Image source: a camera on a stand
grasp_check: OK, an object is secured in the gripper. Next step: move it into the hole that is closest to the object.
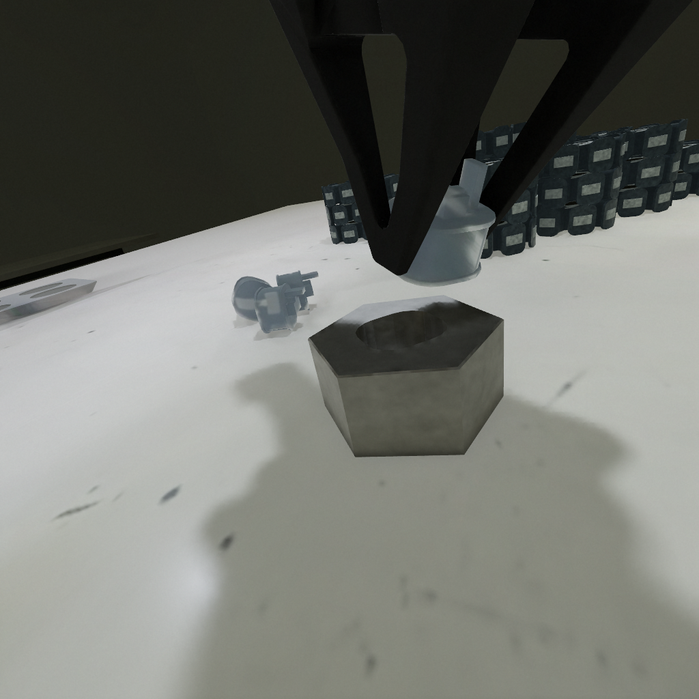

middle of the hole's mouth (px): [399, 328]
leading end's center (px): [430, 262]
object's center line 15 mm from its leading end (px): [437, 221]
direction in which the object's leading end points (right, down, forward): [-0.02, 0.75, 0.66]

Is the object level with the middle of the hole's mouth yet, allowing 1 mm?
no
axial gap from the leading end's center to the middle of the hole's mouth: 24.8 mm
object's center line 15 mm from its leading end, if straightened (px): [426, 219]
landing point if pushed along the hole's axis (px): [435, 326]

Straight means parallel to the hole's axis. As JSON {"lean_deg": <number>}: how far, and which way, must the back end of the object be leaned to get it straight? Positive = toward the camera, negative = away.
{"lean_deg": -14}

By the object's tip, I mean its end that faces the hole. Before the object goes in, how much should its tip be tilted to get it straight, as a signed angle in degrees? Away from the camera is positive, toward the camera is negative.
-14°

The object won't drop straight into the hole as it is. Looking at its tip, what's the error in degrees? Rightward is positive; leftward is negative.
-13°

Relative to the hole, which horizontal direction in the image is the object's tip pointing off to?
Left

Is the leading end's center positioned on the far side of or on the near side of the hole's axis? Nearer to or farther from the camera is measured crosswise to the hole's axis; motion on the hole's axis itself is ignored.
near side
